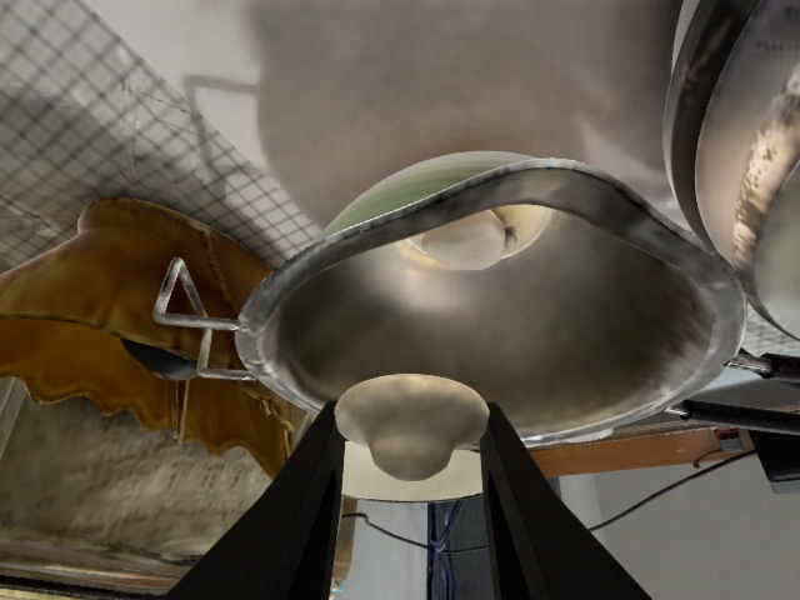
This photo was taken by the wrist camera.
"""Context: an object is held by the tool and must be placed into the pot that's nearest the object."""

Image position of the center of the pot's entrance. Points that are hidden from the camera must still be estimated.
(479, 370)

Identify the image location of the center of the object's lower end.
(411, 404)

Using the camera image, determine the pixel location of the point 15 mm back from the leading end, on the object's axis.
(411, 468)

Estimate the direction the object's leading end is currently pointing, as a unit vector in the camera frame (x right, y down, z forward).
[0.02, -0.80, 0.59]

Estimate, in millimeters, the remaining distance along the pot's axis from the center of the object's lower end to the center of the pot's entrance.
16 mm

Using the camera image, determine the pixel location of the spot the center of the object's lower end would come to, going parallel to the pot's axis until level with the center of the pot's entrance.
(413, 346)

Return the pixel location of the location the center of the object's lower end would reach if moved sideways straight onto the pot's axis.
(482, 425)

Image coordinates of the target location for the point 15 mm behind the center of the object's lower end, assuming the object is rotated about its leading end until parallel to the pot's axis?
(409, 469)

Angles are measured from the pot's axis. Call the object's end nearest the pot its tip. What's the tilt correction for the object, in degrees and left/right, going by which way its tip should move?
2° right

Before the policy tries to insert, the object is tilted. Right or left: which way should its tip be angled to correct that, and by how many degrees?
Right, 2 degrees

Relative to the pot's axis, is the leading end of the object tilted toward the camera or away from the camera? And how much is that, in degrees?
away, 1°

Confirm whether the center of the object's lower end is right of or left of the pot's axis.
left

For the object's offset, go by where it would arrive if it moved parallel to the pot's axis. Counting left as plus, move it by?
-17 mm

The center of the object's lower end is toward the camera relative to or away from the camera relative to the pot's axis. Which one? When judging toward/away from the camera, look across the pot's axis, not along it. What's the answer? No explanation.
toward
